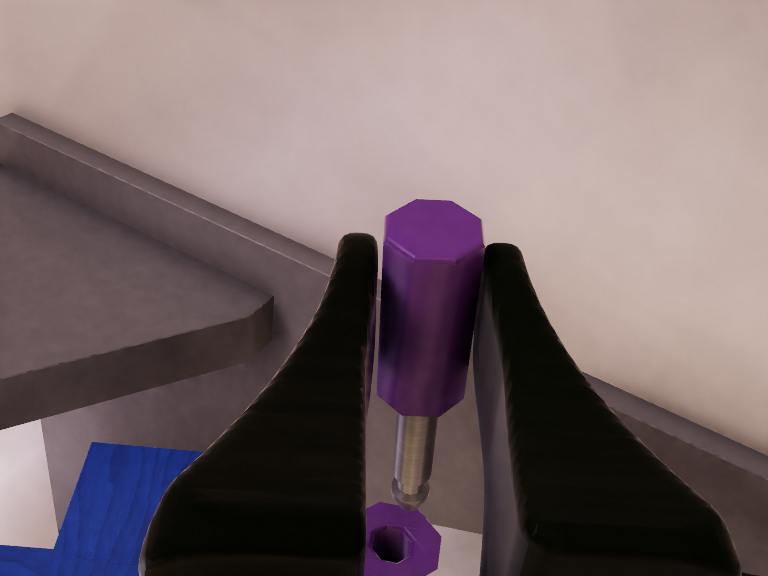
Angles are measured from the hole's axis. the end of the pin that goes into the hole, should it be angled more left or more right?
left

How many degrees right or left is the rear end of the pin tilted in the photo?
3.4° left.

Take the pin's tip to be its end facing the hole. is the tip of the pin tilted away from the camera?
yes

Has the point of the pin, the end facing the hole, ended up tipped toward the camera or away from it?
Away from it

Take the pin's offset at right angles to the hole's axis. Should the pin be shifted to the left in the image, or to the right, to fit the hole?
It should be shifted to the left.

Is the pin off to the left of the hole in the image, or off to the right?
It's off to the right.
